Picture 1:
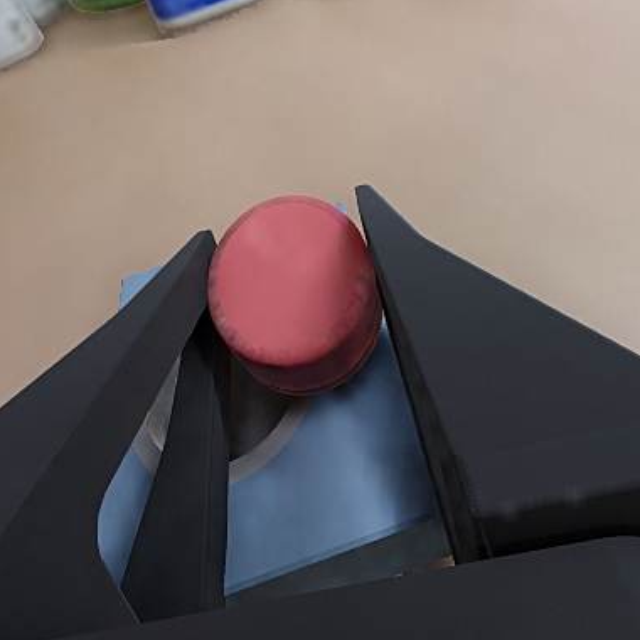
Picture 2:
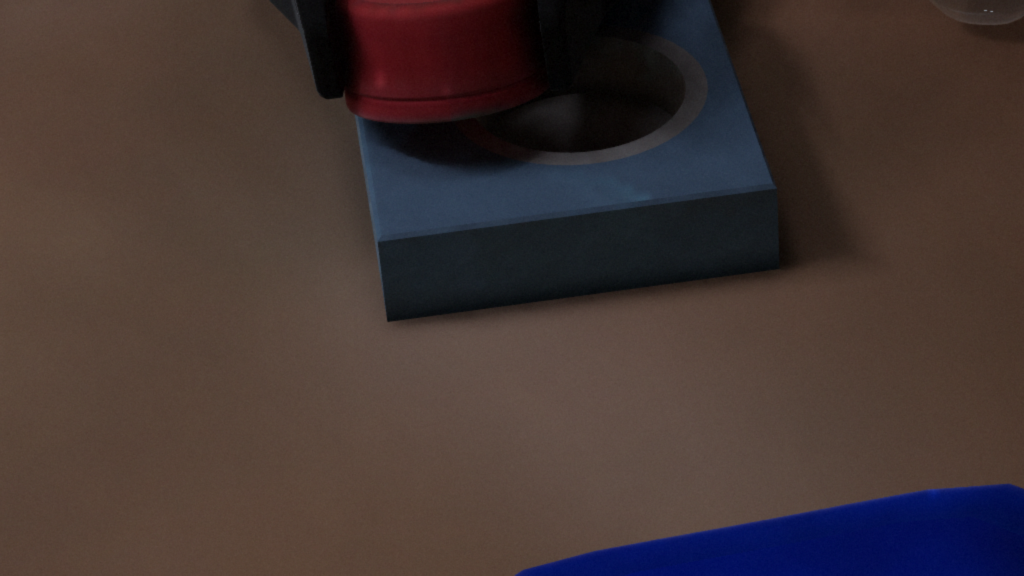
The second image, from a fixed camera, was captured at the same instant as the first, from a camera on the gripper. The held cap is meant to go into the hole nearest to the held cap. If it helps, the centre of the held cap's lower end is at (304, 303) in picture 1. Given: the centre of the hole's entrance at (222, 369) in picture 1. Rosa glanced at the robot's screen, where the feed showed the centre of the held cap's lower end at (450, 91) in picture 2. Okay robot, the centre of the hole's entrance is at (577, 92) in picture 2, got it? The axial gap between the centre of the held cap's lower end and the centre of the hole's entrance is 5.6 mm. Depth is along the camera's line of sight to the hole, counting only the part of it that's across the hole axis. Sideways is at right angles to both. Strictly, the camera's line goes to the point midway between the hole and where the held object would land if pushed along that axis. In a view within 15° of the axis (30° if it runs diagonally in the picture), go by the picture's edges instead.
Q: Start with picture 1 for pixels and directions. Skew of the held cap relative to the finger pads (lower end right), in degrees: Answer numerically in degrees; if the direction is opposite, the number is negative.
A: 0

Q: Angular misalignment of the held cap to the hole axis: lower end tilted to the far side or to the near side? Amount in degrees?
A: 15 degrees to the far side

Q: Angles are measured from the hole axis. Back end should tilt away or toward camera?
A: away
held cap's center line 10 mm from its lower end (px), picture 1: (294, 285)
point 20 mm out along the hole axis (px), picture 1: (186, 310)
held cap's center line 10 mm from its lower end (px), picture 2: (441, 28)
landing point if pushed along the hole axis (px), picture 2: (453, 121)
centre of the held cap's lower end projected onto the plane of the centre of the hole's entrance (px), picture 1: (311, 320)

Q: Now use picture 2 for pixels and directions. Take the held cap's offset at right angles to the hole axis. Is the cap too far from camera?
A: No

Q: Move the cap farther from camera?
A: Yes

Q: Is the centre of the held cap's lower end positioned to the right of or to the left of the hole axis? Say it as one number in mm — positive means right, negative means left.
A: -19.7

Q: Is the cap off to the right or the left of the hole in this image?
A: The left
